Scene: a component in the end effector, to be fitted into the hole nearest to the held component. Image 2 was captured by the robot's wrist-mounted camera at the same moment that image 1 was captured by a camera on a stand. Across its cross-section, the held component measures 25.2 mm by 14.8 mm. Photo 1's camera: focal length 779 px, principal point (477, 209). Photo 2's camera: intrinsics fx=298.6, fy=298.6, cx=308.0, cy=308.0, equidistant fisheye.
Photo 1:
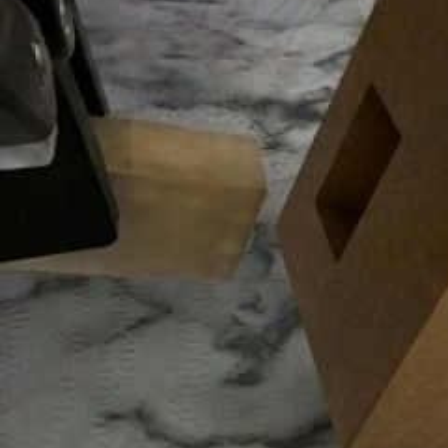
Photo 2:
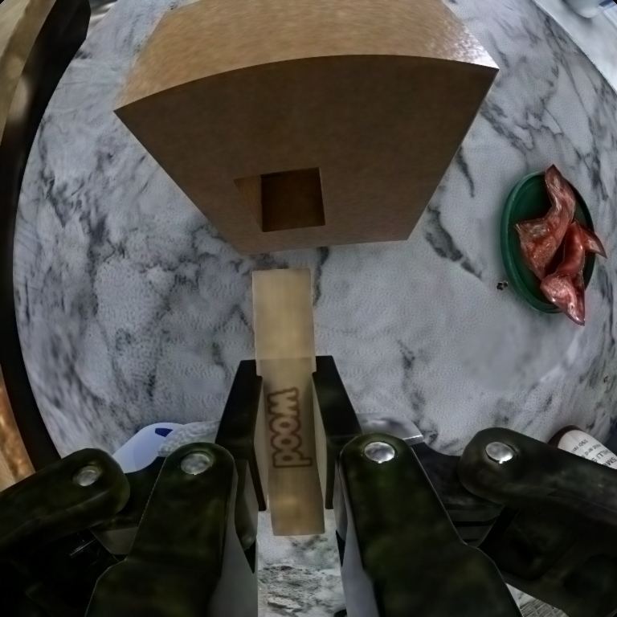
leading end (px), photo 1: (245, 211)
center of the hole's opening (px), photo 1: (354, 172)
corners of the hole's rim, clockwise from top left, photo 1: (371, 80), (402, 137), (337, 264), (313, 202)
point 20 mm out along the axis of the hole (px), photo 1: (250, 152)
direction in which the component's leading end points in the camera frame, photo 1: [0.85, 0.11, 0.52]
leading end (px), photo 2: (283, 278)
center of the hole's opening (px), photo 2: (286, 205)
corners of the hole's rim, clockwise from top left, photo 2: (232, 179), (320, 166), (325, 225), (262, 232)
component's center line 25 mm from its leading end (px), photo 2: (287, 364)
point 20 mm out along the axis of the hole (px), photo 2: (290, 279)
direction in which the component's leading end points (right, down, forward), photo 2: [-0.06, -0.99, 0.09]
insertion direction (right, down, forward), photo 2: [-0.08, -0.98, 0.17]
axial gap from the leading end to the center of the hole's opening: 15.0 mm
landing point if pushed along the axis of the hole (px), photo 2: (280, 231)
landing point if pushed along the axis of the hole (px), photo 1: (318, 222)
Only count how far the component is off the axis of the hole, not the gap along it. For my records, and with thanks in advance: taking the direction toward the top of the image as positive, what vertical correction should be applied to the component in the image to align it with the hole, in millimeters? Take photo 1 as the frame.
+10.7 mm
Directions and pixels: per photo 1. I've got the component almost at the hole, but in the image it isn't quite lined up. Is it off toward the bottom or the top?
bottom
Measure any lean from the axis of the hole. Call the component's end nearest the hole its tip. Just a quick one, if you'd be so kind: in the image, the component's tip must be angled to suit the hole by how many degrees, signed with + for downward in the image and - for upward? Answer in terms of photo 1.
+2.9°
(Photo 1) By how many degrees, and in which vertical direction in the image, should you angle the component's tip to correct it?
2.9° down
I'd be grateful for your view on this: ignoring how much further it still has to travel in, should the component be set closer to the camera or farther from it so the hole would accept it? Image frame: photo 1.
closer
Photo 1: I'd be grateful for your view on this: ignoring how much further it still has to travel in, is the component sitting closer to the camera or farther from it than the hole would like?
farther
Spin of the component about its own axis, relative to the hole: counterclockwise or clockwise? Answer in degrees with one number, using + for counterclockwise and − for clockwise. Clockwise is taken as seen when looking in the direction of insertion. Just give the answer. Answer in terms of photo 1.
-6.6
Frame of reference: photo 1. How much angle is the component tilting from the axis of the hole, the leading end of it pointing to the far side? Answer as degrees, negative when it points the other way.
-3.8
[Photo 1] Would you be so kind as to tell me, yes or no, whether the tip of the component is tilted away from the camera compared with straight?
No
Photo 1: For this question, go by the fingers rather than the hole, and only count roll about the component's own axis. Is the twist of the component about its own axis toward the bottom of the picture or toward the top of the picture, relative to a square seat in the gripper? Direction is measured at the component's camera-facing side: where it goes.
up
